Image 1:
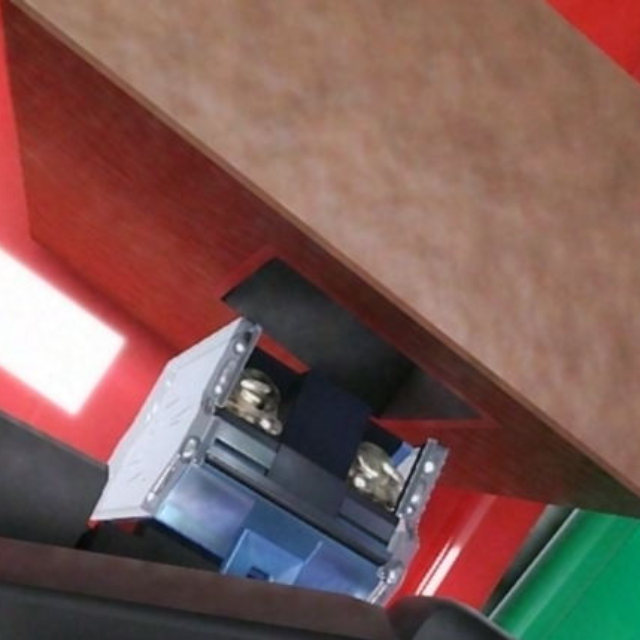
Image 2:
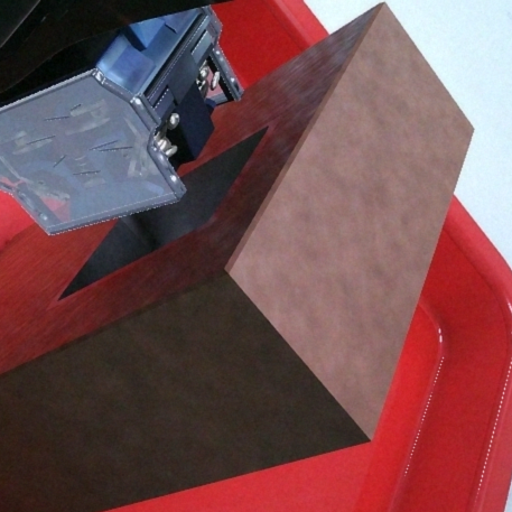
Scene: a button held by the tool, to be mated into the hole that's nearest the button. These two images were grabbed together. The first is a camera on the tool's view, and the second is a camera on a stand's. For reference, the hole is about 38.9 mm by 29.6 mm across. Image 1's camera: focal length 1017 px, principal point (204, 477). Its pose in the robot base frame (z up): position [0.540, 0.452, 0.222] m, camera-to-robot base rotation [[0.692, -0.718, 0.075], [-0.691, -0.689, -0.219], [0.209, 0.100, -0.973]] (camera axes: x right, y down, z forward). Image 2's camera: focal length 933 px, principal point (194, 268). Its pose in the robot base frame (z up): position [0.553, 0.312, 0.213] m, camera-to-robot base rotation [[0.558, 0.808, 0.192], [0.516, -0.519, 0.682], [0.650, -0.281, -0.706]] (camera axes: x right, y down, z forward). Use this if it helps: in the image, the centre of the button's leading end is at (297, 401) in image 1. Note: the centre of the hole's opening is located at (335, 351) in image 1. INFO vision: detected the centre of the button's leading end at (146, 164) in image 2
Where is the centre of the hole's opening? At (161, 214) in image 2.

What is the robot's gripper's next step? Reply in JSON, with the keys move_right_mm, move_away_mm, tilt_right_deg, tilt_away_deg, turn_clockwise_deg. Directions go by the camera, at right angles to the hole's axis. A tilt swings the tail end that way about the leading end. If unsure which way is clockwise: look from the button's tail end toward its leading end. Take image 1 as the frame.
{"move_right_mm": 0.1, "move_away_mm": 4.1, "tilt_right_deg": -8, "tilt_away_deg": 9, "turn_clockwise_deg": -4}
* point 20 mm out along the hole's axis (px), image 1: (243, 478)
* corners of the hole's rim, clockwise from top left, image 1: (218, 298), (275, 254), (487, 419), (377, 420)
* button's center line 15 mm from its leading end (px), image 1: (242, 507)
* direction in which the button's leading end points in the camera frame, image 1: [0.46, -0.86, 0.20]
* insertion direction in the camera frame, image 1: [0.58, -0.81, 0.04]
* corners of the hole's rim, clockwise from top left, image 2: (126, 208), (271, 123), (208, 222), (54, 303)
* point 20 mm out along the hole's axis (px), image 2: (84, 125)
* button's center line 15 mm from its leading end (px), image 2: (94, 94)
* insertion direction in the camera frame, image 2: [0.63, 0.72, 0.29]
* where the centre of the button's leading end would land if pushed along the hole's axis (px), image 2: (179, 203)
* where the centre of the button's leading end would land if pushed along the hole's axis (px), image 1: (338, 344)
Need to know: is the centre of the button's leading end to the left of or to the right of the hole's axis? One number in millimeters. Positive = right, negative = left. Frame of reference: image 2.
3.6
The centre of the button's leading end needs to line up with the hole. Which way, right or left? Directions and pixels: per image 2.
left
